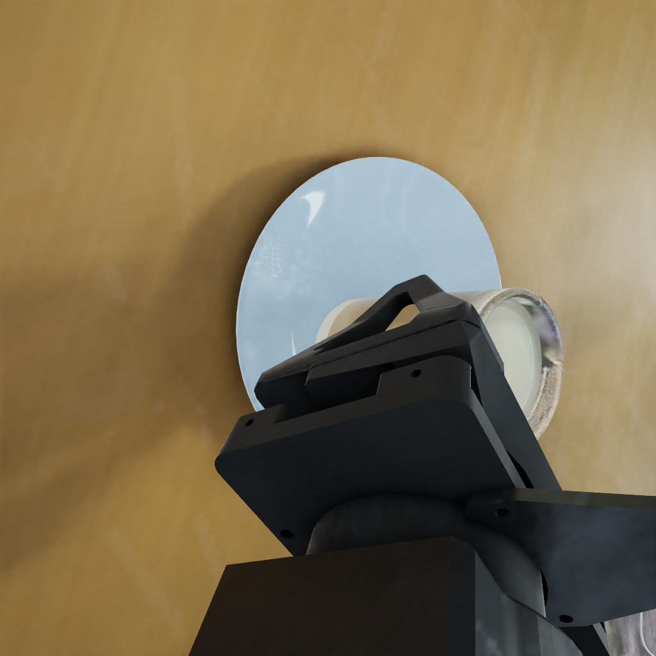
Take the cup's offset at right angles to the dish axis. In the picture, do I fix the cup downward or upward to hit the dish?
Fix it upward in the picture.

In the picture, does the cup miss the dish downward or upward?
It misses downward in the picture.

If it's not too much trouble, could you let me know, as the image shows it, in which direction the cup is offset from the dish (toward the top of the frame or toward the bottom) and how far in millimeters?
Toward the bottom of the frame, 16 mm

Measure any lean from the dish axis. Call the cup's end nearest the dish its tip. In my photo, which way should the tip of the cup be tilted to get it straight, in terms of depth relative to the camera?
Away from the camera

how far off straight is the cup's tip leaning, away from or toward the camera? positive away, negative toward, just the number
-5°

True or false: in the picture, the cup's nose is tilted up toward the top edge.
False

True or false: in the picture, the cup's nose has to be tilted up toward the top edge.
True

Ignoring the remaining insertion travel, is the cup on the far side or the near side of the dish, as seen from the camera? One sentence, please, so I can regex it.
It is on the near side.

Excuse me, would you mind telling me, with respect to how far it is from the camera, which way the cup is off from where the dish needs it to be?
Too near the camera
